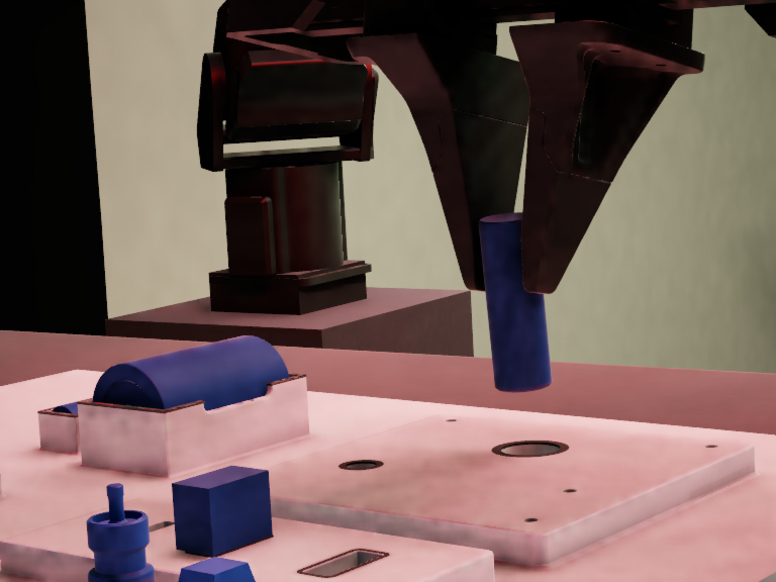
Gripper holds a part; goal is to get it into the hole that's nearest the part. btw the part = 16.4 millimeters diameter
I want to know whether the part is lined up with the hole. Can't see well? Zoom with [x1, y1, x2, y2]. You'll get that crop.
[310, 180, 700, 570]
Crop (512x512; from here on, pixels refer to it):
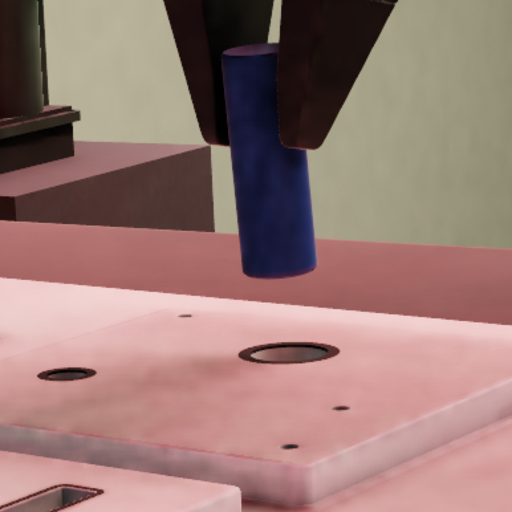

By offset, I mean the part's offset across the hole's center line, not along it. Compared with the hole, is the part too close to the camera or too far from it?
Too far

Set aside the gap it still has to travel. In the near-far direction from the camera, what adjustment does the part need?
Move it nearer the camera.

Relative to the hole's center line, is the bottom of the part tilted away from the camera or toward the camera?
Away

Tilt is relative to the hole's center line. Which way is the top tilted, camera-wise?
Toward the camera.

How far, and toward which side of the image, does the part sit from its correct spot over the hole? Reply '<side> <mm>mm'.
left 1.1mm

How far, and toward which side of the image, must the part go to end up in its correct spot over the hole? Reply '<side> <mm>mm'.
right 1.1mm

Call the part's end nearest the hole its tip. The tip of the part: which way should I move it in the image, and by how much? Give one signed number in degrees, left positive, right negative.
3°

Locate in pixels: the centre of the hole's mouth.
(288, 352)

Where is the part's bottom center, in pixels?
(280, 270)

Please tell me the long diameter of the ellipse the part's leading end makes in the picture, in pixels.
75 px

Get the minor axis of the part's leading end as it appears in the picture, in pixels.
18 px

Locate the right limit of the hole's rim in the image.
(328, 351)

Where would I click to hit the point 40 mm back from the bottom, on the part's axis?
(262, 90)

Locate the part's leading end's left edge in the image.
(242, 273)

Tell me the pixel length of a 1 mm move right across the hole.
4.6

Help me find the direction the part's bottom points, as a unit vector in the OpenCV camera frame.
[0.11, 0.98, 0.18]

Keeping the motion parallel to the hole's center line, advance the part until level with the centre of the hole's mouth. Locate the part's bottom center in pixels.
(283, 350)

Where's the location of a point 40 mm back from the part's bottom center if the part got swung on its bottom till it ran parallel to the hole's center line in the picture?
(272, 87)
